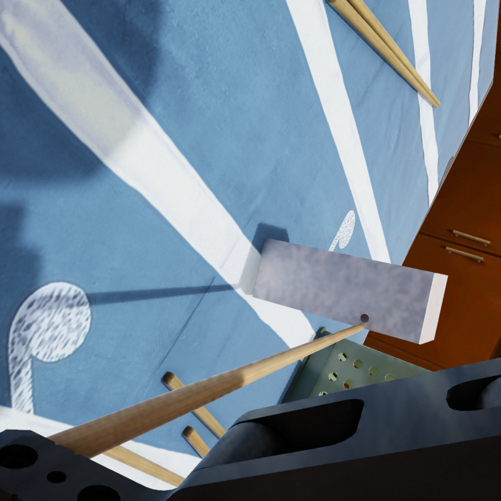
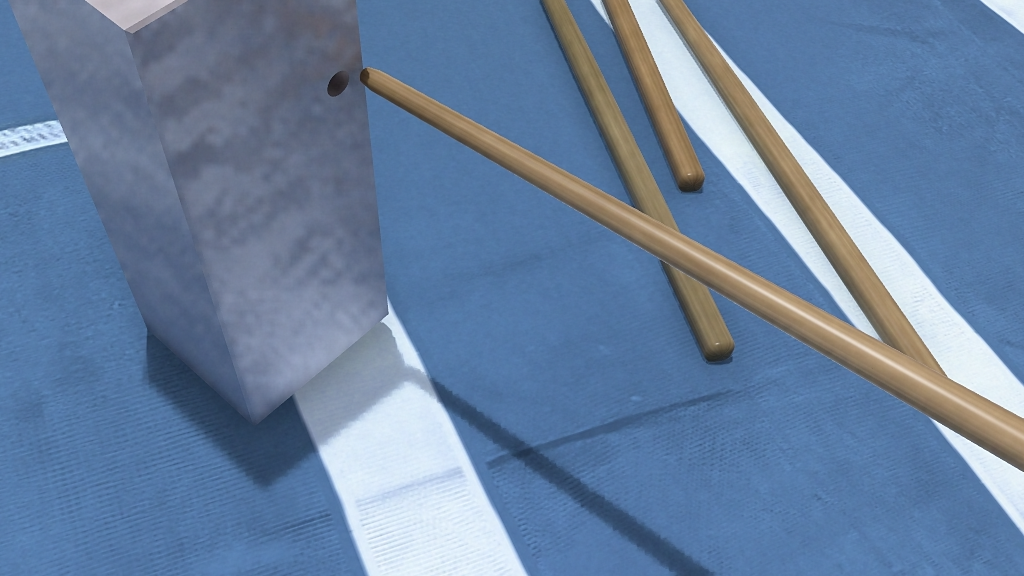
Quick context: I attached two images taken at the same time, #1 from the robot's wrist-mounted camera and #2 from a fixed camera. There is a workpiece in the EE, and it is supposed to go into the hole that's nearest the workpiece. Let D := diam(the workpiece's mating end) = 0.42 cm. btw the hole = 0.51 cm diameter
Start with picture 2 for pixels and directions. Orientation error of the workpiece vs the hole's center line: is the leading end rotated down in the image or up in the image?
Down
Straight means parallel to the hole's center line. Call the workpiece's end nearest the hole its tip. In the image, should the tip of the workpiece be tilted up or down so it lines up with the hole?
up
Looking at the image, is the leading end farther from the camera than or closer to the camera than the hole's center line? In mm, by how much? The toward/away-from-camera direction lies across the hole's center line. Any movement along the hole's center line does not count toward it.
3 mm farther
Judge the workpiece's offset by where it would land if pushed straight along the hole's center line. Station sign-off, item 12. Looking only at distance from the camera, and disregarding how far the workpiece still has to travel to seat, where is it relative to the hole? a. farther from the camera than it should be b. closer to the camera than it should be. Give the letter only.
a
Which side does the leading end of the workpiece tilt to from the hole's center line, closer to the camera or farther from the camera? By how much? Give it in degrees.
1.1° closer
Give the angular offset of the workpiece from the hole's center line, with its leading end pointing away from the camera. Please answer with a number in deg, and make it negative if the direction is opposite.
-1.1
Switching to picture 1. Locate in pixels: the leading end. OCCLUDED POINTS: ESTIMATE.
[362, 326]
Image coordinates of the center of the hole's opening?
[364, 318]
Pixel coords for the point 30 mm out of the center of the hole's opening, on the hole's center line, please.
[346, 320]
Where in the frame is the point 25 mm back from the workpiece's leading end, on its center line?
[347, 332]
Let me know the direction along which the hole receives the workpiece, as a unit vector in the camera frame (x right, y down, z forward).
[0.51, 0.08, 0.85]
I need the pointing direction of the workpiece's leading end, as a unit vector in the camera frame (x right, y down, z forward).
[0.50, 0.00, 0.86]
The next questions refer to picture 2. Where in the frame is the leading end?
[363, 73]
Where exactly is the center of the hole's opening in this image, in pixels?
[338, 83]
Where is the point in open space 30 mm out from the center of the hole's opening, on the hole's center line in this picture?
[464, 173]
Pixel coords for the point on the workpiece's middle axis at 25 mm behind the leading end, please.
[475, 136]
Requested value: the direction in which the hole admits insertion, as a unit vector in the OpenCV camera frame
[-0.74, -0.56, 0.37]
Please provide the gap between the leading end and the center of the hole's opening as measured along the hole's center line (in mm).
1
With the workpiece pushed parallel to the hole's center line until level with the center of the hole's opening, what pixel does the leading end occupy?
[358, 70]
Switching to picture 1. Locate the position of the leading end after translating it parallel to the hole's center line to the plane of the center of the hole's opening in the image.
[362, 326]
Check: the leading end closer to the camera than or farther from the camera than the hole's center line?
Farther
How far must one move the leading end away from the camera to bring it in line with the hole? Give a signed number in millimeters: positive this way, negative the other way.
-2
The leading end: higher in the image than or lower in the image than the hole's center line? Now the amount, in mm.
4 mm lower
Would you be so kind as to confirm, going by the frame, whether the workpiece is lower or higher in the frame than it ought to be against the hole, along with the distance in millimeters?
Lower, 4 mm
